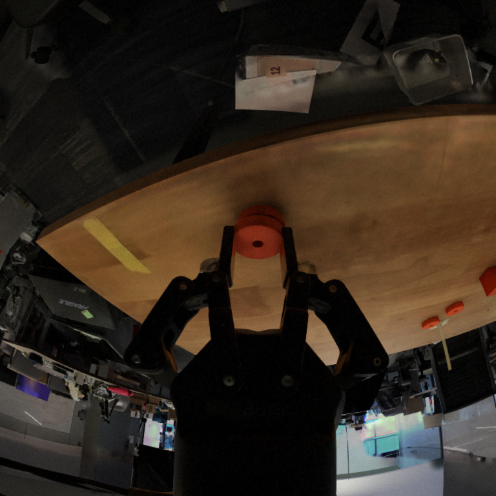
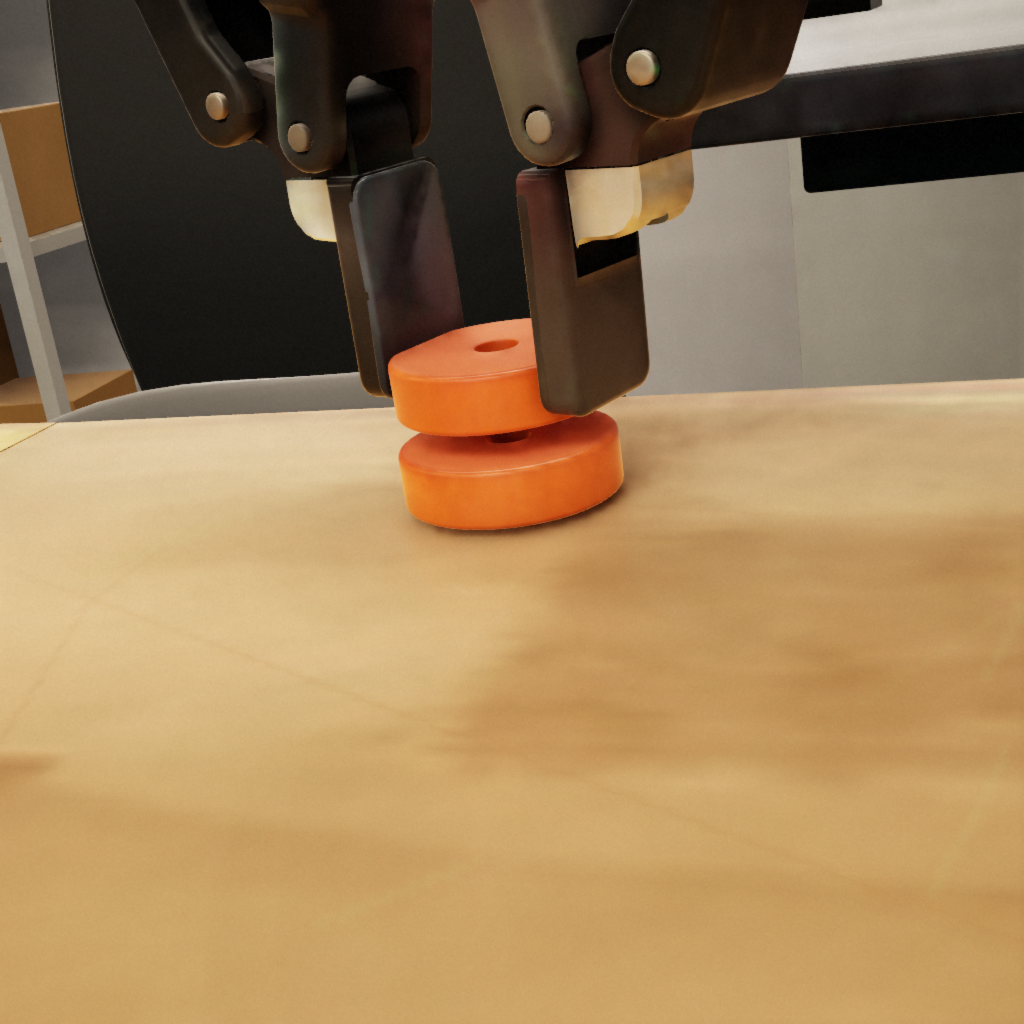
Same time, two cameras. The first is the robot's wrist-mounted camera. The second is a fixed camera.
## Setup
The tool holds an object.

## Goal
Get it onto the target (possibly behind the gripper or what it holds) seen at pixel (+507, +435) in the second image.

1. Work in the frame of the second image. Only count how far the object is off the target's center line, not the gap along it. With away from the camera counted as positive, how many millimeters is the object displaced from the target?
4.3 mm
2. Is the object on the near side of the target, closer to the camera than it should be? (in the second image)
No
